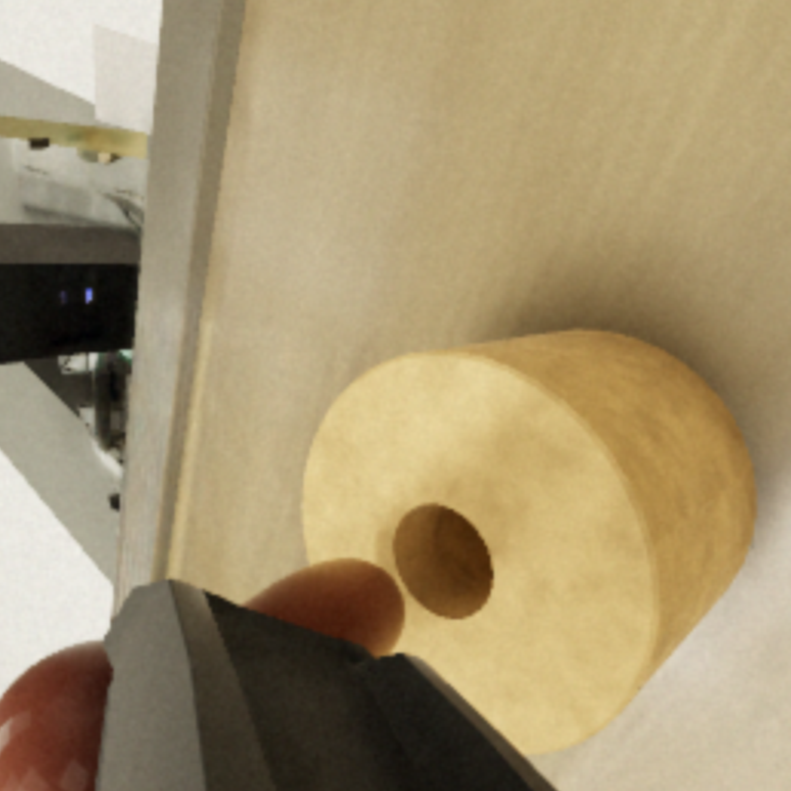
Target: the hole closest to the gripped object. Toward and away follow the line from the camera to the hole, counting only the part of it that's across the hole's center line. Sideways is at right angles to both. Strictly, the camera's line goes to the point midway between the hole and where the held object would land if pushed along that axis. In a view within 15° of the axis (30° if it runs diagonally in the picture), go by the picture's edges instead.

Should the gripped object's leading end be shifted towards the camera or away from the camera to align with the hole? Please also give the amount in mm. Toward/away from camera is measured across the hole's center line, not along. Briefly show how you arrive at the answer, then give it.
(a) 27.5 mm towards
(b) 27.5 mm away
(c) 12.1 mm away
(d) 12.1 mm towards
Leading end at (360, 607), hole at (440, 562)
Gap along the axis ≈ 10.0 mm
Pushed straight in, it lands at (397, 587)
Its miss has a component of 49.9 px away from the camera
Scale that way ≈ 4.14 px/mm
Offset = 49.9 / 4.14 = 12.1 mm
=> d

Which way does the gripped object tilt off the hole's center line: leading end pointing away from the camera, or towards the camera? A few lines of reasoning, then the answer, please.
If it were straight, the gripped object would be seen about 49° from end-on
It's seen about 22° from end-on
Its rear end leans 49 - 22 = 27° towards the camera, so its leading end points away from the camera
=> Away

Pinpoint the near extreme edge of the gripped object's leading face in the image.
(401, 585)

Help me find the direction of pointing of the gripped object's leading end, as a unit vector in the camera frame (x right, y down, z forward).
[0.37, -0.04, 0.93]

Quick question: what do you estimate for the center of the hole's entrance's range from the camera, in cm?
11.1 cm

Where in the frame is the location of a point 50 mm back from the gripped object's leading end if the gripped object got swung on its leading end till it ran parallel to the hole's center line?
(78, 755)

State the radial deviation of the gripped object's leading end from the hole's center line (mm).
12.1 mm
